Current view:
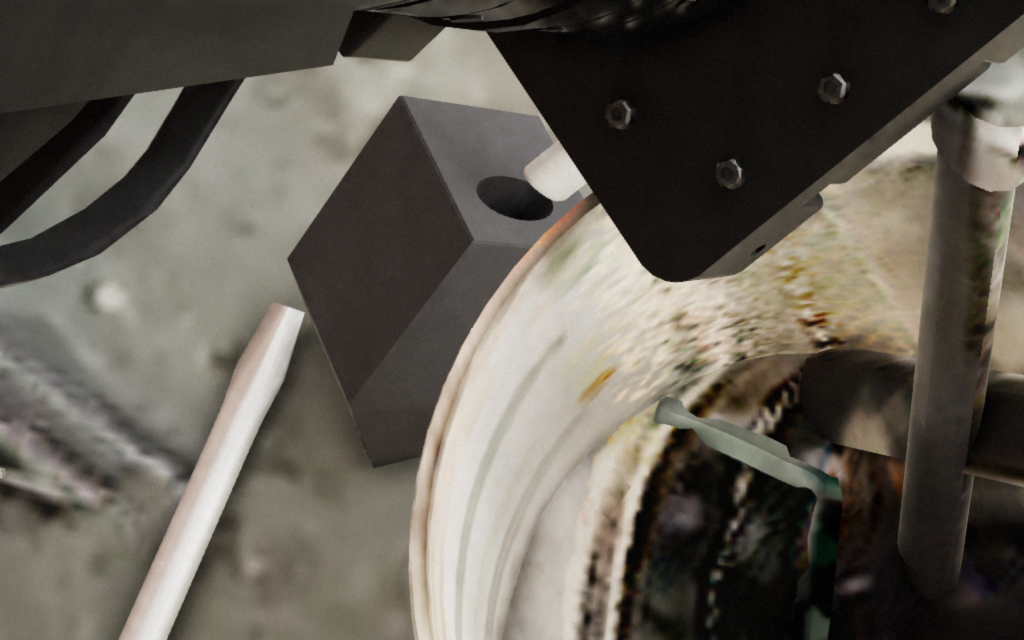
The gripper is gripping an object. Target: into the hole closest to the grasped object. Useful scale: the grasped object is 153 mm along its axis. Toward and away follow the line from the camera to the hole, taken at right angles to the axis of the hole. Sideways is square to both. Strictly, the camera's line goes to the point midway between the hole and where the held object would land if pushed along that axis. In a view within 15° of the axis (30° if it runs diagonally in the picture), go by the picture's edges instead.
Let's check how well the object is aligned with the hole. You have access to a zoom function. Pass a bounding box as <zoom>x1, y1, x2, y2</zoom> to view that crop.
<zoom>430, 120, 620, 310</zoom>
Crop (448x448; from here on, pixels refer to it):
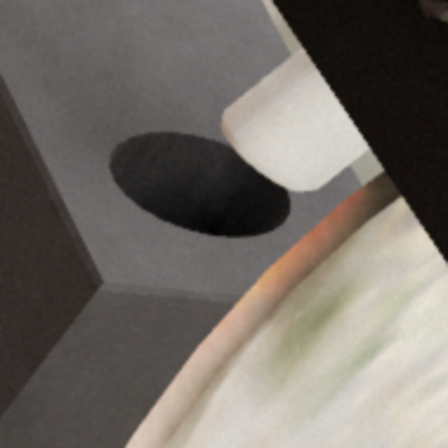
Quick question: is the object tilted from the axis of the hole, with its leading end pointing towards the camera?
Yes
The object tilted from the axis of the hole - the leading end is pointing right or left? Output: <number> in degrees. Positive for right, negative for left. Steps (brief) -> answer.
Leading end at [264, 156]
10 mm back along its center line: [367, 74]
If it were straight, that would be at [336, 62]
The difference has a component of 31.7 px right
At about 13.73 px/mm, that's 31.7 / 13.73 = 2.3 mm
Its tail end leans asin(2.3 / 10) = 13° that way, so its leading end points left
Answer: -13
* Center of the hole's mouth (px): [201, 184]
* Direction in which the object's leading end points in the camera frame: [-0.75, 0.58, 0.33]
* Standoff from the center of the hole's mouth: 6.6 mm
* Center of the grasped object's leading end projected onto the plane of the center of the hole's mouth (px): [217, 216]
